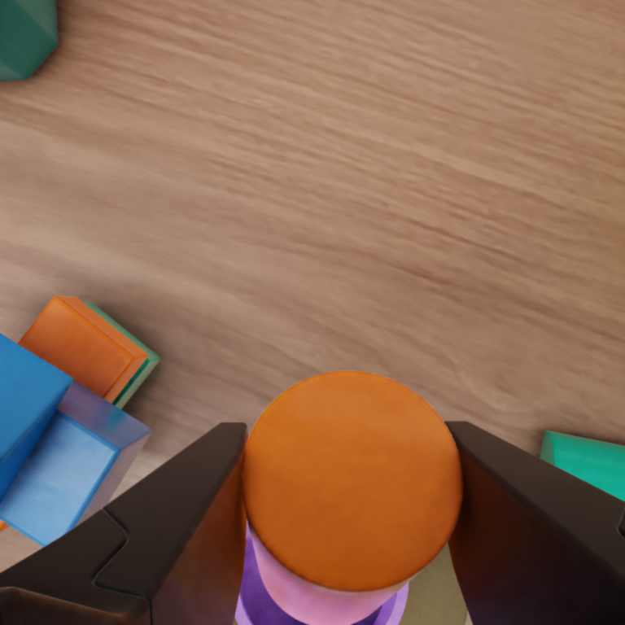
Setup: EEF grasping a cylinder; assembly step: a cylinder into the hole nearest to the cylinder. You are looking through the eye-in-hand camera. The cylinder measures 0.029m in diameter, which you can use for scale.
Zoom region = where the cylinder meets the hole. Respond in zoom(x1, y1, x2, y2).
zoom(150, 345, 430, 625)
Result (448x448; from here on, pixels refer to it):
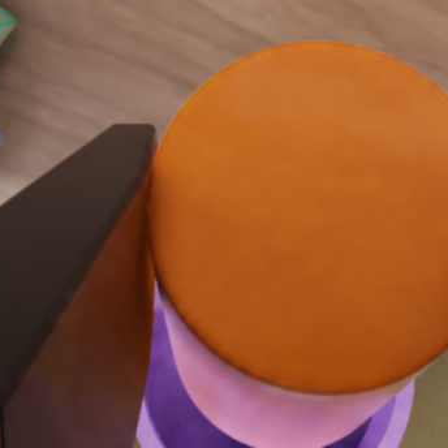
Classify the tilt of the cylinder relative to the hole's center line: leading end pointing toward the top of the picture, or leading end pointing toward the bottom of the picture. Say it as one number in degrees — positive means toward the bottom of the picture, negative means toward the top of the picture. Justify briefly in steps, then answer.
Leading end at (286, 328)
50 mm back along its center line: (315, 233)
If it were straight, that would be at (339, 297)
The difference has a component of 64.3 px toward the top of the picture
At about 11.81 px/mm, that's 64.3 / 11.81 = 5.4 mm
Its back end leans asin(5.4 / 50) = 6° that way, so its leading end points toward the bottom of the picture
Final answer: 6
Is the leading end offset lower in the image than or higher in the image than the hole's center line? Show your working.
Leading end at (286, 328), hole at (270, 366)
Gap along the axis ≈ 5.7 mm
Pushed straight in, it lands at (282, 330)
Its miss has a component of 36.0 px toward the top of the picture
Scale that way ≈ 8.09 px/mm
Offset = 36.0 / 8.09 = 4.4 mm
Final answer: higher
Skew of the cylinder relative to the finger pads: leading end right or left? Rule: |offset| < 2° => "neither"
neither
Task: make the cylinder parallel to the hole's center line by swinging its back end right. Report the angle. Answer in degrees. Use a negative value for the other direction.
2
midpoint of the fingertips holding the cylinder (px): (287, 177)
